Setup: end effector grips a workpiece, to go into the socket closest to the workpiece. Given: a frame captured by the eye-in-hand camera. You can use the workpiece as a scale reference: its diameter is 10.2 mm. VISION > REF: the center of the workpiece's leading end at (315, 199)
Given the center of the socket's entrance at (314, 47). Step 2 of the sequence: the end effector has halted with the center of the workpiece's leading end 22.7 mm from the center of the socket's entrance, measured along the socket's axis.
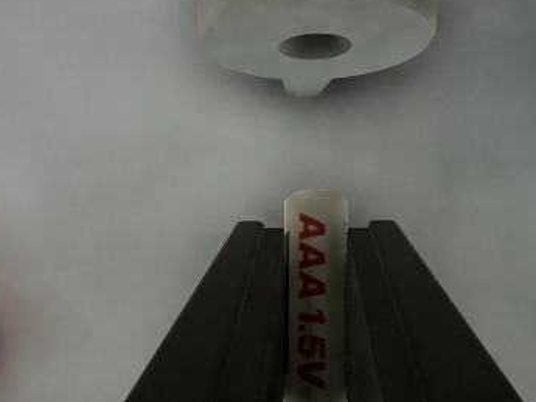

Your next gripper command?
Tilt the workpiece's rear end 18.9 deg farther from the camera, pivoting on its leading end. Then guide it straight in.
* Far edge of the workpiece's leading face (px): (315, 210)
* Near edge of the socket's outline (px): (314, 33)
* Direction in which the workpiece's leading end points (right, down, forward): [0.01, -0.99, 0.13]
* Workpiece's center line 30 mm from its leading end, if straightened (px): (315, 374)
